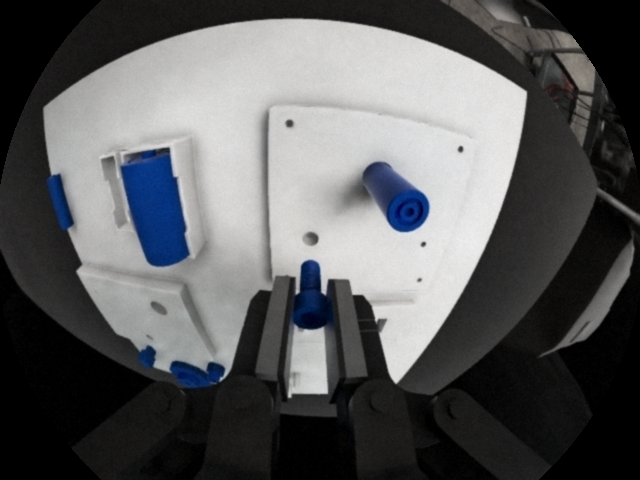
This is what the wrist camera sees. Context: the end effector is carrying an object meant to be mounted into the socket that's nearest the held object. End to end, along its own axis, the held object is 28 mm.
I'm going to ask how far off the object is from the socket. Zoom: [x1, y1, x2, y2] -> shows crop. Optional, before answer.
[230, 180, 390, 340]
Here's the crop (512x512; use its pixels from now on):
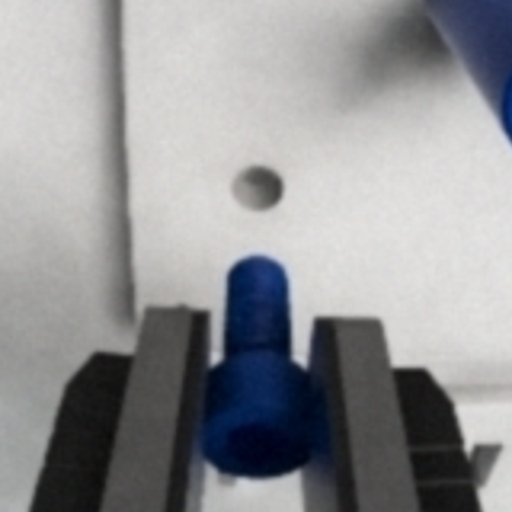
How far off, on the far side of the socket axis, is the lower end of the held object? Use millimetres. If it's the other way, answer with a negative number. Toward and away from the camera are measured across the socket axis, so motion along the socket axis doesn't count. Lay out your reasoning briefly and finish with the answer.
Leading end at (257, 280), socket at (257, 189)
Gap along the axis ≈ 31.5 mm
Pushed straight in, it lands at (259, 164)
Its miss has a component of 25.0 px nearer to the camera
Scale that way ≈ 5.01 px/mm
Offset = 25.0 / 5.01 = 5.0 mm
=> -5.0
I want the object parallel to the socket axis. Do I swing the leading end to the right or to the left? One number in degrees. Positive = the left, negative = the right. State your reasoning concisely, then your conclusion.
Leading end at (257, 280)
20 mm back along its center line: (257, 390)
If it were straight, that would be at (256, 390)
The difference has a component of 1.1 px to the right
At about 8.93 px/mm, that's 1.1 / 8.93 = 0.1 mm
Its tail end leans asin(0.1 / 20) = 0° that way
=> 0
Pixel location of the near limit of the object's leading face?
(258, 255)
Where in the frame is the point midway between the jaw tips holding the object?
(258, 417)
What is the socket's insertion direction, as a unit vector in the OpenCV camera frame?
[-0.03, -0.52, 0.85]
